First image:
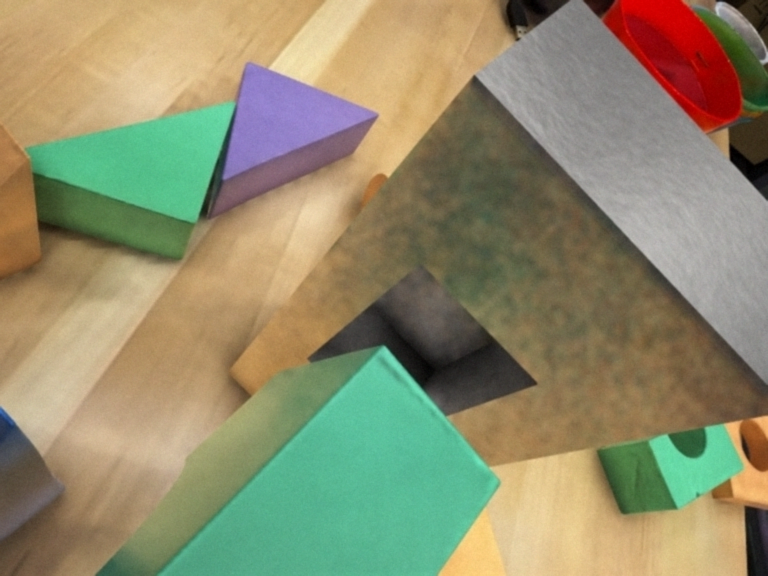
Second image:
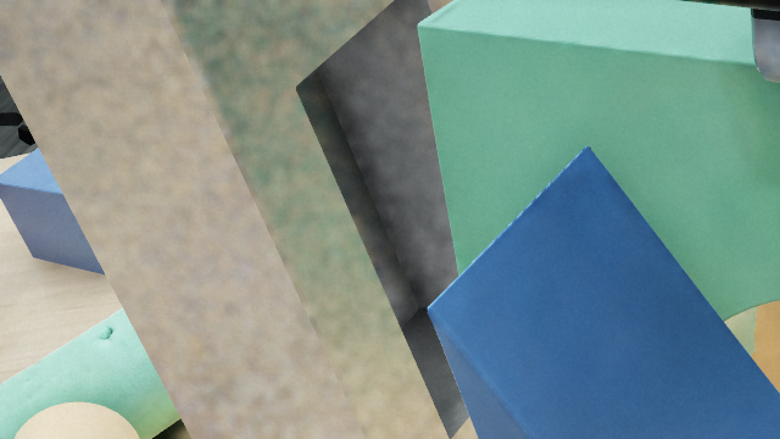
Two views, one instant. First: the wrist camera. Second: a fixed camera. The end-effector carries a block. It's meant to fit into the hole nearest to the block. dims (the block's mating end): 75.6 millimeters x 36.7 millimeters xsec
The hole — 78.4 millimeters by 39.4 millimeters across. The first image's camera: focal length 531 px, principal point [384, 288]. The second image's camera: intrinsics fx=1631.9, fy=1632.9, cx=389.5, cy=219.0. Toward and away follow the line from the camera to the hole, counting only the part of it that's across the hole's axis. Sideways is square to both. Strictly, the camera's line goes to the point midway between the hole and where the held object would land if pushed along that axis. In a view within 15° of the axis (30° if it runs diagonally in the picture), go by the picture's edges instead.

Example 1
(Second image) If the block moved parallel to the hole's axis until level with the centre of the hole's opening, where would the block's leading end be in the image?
[415, 180]
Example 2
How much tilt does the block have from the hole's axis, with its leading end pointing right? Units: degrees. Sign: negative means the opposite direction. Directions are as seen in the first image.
4
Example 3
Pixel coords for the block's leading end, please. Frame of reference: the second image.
[506, 180]
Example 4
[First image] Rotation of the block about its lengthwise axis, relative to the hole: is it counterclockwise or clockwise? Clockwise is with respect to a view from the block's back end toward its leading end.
Clockwise
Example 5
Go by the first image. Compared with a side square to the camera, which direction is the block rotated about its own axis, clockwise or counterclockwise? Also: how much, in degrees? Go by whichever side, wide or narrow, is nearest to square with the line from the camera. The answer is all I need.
17 deg clockwise
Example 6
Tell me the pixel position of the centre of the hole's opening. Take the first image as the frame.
[399, 368]
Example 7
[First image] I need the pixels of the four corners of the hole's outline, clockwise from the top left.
[306, 358], [420, 262], [538, 384], [385, 437]
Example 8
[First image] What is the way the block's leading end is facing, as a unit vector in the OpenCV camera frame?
[0.64, -0.61, 0.46]
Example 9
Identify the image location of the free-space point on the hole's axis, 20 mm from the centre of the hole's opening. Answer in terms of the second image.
[520, 215]
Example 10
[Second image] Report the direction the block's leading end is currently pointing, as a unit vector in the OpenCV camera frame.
[-0.78, -0.17, 0.60]
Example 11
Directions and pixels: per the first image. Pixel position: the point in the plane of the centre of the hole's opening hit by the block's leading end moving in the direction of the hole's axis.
[410, 357]
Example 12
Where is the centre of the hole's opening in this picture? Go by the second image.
[434, 213]
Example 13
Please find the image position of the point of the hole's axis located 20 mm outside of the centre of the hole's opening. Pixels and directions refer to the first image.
[359, 419]
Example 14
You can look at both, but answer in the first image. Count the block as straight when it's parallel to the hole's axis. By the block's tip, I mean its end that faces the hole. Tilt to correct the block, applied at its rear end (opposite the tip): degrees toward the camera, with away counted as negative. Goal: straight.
8°
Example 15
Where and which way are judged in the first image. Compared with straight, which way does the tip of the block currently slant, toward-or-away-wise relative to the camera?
Toward the camera
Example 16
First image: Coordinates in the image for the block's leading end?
[366, 412]
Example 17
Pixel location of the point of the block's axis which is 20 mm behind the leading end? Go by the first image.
[310, 473]
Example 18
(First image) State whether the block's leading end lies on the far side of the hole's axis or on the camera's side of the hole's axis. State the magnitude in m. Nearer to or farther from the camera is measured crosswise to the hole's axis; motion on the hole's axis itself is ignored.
0.0084 m to the camera's side
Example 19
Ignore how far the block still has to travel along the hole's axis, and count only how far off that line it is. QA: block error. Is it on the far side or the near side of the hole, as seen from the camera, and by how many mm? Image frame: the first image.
Near side, 8.4 mm
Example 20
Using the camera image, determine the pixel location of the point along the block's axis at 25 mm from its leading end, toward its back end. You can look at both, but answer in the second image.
[629, 203]
